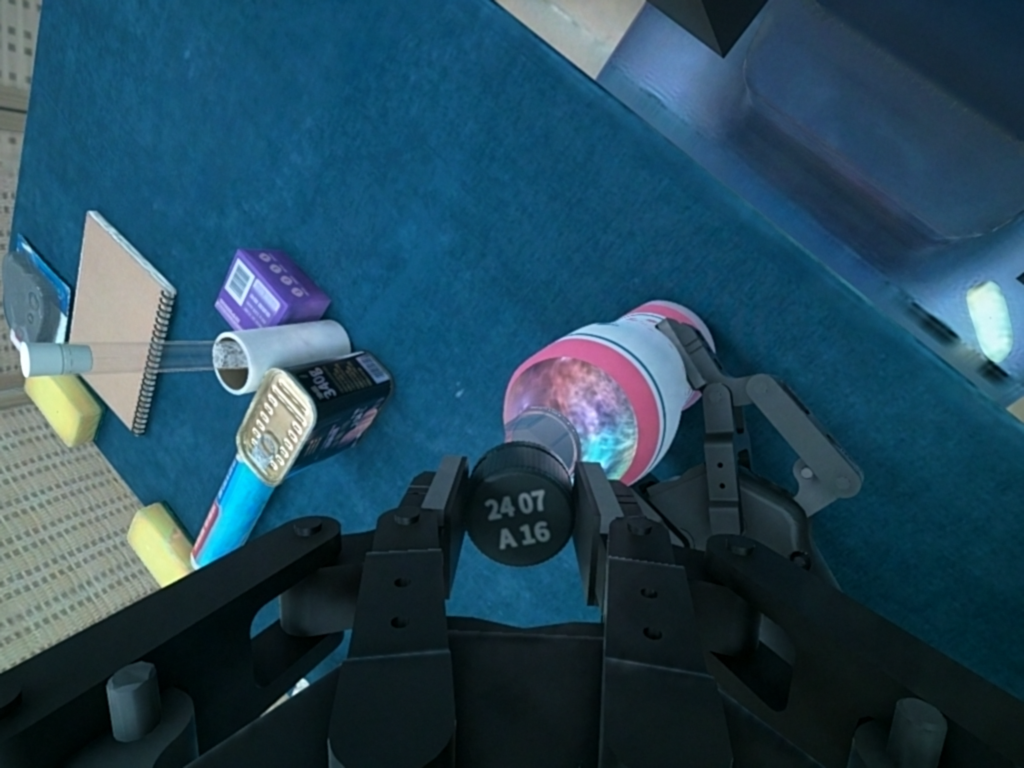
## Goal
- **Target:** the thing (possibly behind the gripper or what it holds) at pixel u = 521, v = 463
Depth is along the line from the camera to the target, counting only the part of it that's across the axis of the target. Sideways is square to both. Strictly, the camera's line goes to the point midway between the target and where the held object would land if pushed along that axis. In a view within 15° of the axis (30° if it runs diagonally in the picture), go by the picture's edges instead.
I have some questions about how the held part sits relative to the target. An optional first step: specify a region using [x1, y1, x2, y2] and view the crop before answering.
[440, 360, 640, 560]
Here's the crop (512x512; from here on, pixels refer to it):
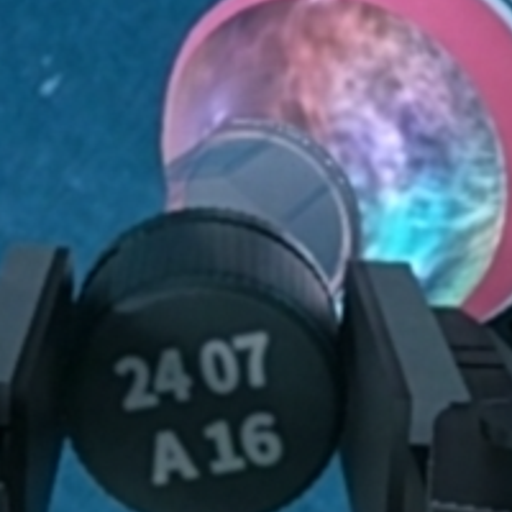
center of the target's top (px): (208, 264)
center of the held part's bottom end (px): (205, 330)
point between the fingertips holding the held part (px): (205, 357)
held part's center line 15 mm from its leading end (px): (204, 393)
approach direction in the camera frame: [0.46, -0.22, 0.86]
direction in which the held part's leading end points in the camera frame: [0.02, -0.25, 0.97]
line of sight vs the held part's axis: 25.8 degrees
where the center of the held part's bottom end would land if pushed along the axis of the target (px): (231, 306)
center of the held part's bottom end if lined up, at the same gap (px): (180, 286)
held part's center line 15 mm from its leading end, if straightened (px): (142, 385)
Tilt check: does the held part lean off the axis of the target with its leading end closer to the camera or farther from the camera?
farther
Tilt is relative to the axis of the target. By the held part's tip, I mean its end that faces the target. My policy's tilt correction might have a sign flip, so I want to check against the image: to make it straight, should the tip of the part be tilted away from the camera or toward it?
The tip should be tilted toward the camera.
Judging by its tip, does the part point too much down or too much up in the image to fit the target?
up
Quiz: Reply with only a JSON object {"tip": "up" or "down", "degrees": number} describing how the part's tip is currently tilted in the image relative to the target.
{"tip": "up", "degrees": 18.4}
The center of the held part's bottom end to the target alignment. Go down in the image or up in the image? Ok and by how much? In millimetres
up, 5.8 mm
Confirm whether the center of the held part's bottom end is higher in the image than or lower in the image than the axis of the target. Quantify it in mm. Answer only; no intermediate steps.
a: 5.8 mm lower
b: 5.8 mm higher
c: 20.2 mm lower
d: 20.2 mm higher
a
